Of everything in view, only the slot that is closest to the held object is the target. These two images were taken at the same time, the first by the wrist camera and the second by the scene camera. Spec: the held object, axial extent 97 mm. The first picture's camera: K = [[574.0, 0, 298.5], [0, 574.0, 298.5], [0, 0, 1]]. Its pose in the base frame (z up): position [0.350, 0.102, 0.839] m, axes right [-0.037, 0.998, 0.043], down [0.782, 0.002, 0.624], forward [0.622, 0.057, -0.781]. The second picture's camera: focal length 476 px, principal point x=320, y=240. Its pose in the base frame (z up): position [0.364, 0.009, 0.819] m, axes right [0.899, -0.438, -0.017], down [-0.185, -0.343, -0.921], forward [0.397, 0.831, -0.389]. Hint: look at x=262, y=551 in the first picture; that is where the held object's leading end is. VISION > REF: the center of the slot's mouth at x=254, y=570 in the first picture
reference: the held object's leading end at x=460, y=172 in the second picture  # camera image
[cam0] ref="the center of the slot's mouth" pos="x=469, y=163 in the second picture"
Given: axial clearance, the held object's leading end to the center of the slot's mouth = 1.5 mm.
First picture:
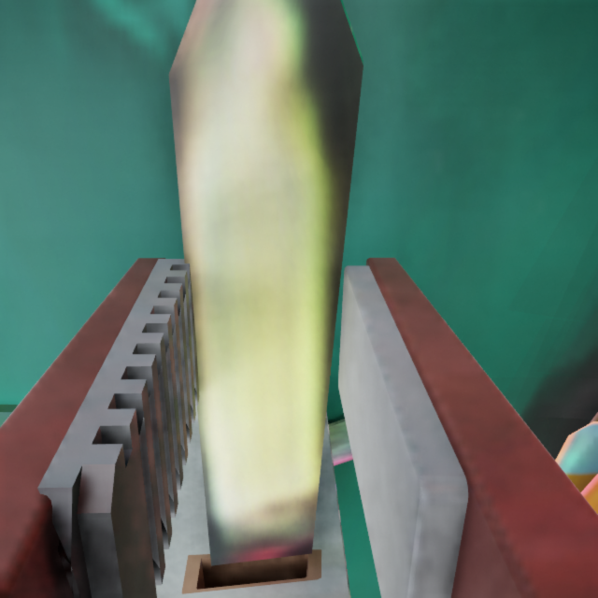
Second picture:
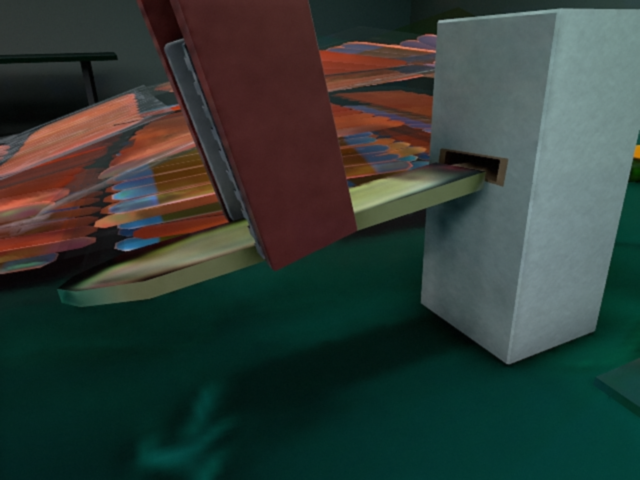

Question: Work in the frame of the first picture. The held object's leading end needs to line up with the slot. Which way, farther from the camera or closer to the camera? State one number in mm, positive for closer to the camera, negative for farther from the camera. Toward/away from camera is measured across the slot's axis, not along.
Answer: +2.6
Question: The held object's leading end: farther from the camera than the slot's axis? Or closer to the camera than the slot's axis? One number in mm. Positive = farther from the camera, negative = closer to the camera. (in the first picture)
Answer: +2.6
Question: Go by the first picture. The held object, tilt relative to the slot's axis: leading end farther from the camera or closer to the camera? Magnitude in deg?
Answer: closer, 7 degrees
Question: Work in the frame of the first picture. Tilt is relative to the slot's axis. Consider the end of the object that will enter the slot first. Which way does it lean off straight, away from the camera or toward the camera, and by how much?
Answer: Toward the camera, 7°
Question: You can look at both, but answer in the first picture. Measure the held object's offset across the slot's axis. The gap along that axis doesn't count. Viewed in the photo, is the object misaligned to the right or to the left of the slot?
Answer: Right
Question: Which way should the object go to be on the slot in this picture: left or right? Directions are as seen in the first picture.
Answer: left
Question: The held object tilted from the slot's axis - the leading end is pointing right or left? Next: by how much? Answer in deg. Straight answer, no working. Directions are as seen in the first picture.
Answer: 0 degrees
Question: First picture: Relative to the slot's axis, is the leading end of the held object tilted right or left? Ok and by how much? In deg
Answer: 0 degrees
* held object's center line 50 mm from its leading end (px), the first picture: x=261, y=319
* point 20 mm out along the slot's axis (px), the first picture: x=252, y=508
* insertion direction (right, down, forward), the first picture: [-0.04, 0.78, 0.62]
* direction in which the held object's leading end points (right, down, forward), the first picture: [-0.03, 0.85, 0.53]
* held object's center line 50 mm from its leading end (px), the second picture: x=283, y=227
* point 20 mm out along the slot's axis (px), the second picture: x=405, y=173
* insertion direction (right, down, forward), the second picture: [0.90, -0.18, 0.40]
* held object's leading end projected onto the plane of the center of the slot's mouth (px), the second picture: x=464, y=172
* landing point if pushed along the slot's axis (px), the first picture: x=263, y=556
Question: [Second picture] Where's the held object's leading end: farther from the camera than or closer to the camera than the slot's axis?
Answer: farther
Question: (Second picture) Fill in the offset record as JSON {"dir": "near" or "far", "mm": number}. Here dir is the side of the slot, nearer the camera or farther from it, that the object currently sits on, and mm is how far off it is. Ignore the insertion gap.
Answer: {"dir": "far", "mm": 2.3}
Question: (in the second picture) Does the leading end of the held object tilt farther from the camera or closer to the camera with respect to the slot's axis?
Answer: closer
